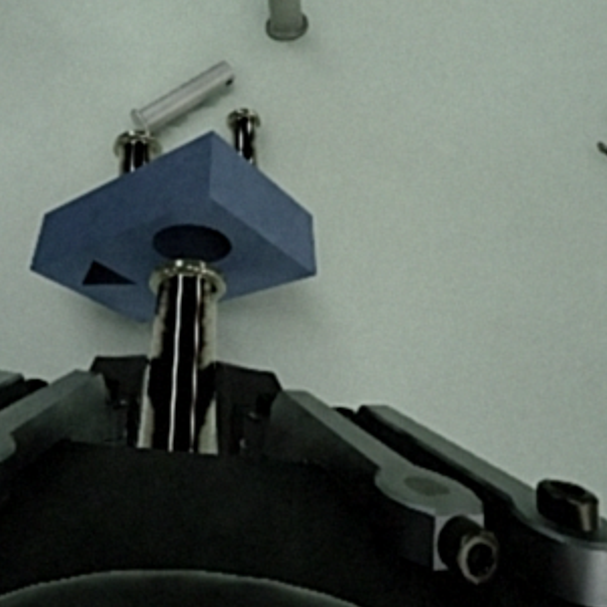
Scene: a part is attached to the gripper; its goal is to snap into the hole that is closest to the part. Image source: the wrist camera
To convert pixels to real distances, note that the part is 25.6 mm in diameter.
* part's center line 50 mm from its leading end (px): [177, 434]
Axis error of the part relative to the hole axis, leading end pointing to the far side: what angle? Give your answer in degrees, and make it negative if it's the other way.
5
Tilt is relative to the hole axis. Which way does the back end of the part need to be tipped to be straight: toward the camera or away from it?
The back end needs to be tipped away from the camera.
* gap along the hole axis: 9.2 mm
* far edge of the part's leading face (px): [186, 297]
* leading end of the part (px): [188, 278]
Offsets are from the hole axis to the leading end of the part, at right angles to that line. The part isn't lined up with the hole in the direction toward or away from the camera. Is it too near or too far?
Too far
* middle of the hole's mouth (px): [191, 245]
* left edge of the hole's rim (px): [151, 242]
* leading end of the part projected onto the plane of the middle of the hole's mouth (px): [190, 254]
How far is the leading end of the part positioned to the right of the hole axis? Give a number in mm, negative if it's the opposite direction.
-0.2
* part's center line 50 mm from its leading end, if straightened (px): [176, 438]
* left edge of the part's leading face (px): [150, 275]
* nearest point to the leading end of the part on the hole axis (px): [189, 270]
